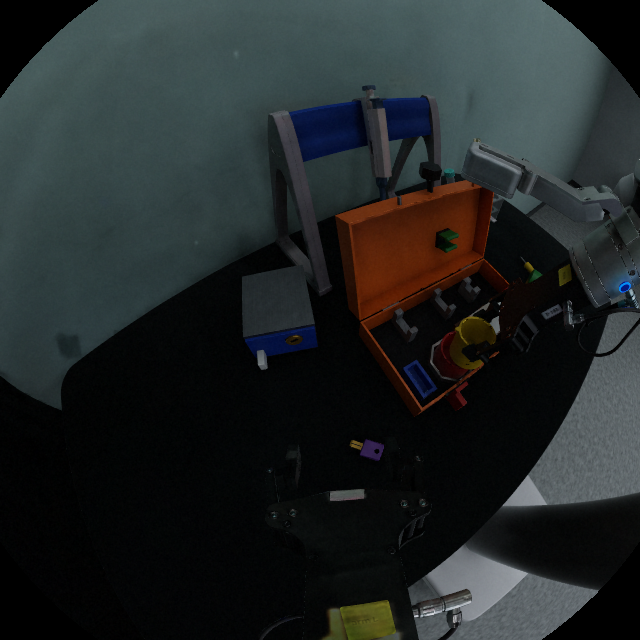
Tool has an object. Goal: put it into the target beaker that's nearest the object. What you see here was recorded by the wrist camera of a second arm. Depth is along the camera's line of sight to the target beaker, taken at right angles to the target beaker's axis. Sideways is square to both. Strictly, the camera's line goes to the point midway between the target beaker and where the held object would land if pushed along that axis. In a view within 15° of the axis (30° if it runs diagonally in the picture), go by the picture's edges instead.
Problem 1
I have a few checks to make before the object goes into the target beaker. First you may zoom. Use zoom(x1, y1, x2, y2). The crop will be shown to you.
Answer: zoom(410, 320, 510, 420)
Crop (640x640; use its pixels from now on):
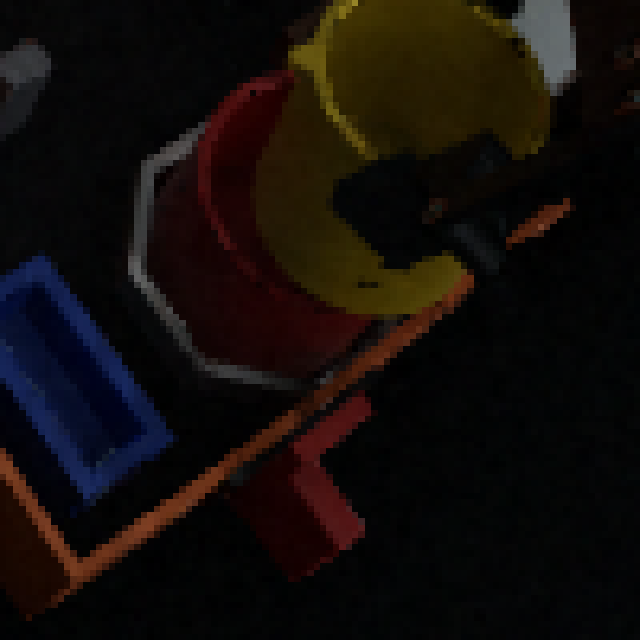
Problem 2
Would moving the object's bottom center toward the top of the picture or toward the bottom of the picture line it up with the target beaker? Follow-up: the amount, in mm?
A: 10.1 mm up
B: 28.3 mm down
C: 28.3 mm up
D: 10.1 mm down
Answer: A
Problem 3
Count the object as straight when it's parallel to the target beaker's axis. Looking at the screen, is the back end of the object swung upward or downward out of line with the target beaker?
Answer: upward
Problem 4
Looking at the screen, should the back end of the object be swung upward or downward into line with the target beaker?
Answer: downward
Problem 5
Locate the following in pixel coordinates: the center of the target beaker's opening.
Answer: x=320, y=188
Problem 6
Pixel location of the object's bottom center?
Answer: x=364, y=211
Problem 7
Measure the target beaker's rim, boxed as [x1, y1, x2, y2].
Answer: [210, 81, 425, 300]
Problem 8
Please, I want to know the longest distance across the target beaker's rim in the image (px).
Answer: 239
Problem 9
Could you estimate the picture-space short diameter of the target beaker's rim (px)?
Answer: 197
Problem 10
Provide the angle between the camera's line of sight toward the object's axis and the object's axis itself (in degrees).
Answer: 39
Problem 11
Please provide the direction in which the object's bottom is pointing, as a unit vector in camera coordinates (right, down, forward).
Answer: [0.12, 0.64, 0.76]
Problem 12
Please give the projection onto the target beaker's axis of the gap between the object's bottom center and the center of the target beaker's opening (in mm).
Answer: 14.7
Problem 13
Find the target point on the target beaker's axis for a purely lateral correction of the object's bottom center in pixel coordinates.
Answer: x=347, y=155
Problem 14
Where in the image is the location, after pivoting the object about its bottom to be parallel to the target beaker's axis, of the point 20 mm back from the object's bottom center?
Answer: x=405, y=165
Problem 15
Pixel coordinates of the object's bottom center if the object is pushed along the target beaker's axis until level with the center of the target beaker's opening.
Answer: x=336, y=243
